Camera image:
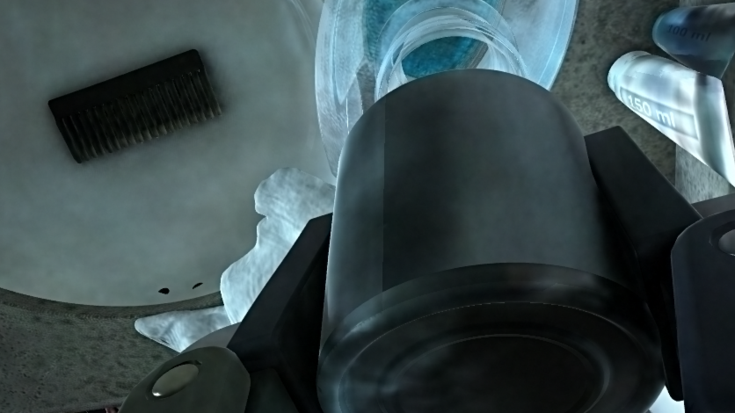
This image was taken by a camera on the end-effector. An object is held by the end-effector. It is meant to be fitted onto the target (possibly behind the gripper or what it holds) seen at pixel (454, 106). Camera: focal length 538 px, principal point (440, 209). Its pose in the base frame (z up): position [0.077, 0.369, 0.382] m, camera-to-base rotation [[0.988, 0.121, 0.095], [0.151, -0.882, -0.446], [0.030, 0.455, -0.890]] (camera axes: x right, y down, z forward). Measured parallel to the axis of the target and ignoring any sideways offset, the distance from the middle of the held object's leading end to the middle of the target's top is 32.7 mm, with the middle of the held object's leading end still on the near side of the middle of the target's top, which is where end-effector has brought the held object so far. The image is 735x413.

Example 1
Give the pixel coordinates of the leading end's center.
(463, 179)

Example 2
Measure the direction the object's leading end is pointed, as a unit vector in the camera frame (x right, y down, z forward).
[-0.05, -0.65, 0.76]

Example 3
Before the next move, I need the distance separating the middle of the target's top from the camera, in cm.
12.4 cm

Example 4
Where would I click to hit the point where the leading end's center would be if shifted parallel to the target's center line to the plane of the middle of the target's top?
(453, 121)

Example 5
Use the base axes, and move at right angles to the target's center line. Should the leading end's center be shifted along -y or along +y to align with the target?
+y

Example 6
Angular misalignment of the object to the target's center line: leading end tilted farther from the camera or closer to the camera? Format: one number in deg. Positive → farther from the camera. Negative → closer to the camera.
-14

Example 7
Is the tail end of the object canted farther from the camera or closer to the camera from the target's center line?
Farther

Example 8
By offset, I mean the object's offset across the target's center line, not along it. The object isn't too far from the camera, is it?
Yes, it is.

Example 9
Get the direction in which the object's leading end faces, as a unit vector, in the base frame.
[-0.06, 0.23, -0.97]

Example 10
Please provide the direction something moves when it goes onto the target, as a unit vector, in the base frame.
[0.00, 0.00, -1.00]

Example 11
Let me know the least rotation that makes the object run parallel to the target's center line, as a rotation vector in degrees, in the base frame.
[-13, -3, 0]

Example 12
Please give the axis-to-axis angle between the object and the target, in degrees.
14
